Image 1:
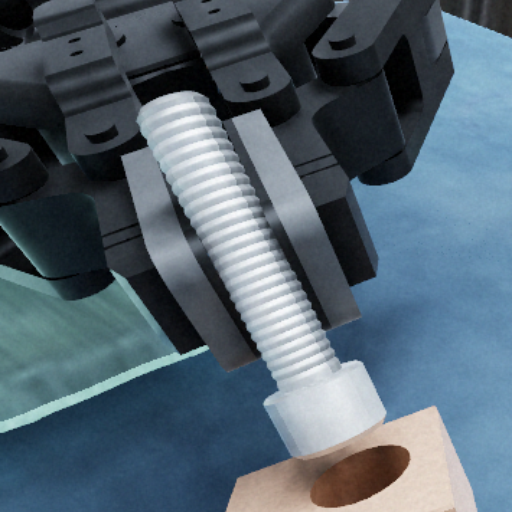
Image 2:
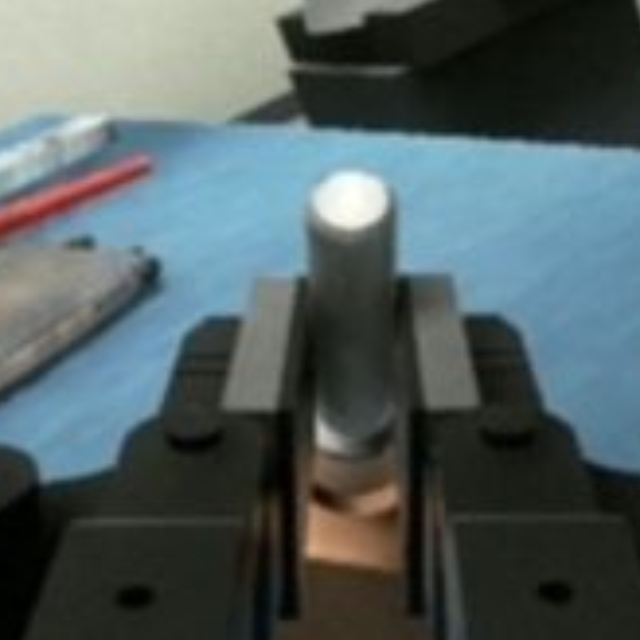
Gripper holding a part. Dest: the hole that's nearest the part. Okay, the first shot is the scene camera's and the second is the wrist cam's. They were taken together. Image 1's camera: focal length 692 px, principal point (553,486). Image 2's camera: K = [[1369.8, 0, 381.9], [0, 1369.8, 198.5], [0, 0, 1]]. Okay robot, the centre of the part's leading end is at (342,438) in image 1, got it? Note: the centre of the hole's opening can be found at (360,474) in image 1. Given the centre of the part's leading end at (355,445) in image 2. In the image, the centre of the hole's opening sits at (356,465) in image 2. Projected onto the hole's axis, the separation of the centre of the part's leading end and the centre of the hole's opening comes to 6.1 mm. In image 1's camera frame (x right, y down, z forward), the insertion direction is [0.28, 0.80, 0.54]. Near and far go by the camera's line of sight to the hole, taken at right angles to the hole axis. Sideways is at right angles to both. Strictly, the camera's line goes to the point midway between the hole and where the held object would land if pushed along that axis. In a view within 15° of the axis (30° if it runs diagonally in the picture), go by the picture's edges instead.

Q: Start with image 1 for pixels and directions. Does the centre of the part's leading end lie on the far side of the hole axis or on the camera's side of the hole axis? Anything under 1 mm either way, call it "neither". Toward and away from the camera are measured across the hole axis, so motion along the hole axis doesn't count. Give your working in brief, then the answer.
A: Image 1: leading end at (342,438), hole at (360,474)
Image 2: leading end at (355,445), hole at (356,465)
Let g be the gap along the axis, d the offset away from image 1's camera, and s the offset to the right in image 1
s ≈ 0.1 mm
In image 1 it looks 6.3 mm out along the axis: 0.9 g + 0.43 d = 6.3
In image 2 it looks 2.6 mm out along the axis: 0.66 g - 0.75 d - 0.03 s = 2.6
Solving: g = 6.1 mm, d = 1.9 mm
=> far side

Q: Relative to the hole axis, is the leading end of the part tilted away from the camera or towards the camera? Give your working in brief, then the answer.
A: If it were straight, the part would be seen about 68° from end-on
It's seen about 80° from end-on
Its tail end leans 80 - 68 = 12° away from the camera, so its leading end points towards the camera
=> towards
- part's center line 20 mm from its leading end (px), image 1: (279,317)
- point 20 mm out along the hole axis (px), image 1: (300,363)
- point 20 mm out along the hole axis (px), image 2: (355,358)
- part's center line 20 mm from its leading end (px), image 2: (354,359)
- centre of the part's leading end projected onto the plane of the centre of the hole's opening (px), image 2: (356,476)
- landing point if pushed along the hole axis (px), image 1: (358,469)

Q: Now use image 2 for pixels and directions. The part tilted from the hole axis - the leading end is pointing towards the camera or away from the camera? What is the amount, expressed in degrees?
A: 12° away

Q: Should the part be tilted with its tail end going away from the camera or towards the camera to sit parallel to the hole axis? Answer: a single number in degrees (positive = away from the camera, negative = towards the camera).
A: 12
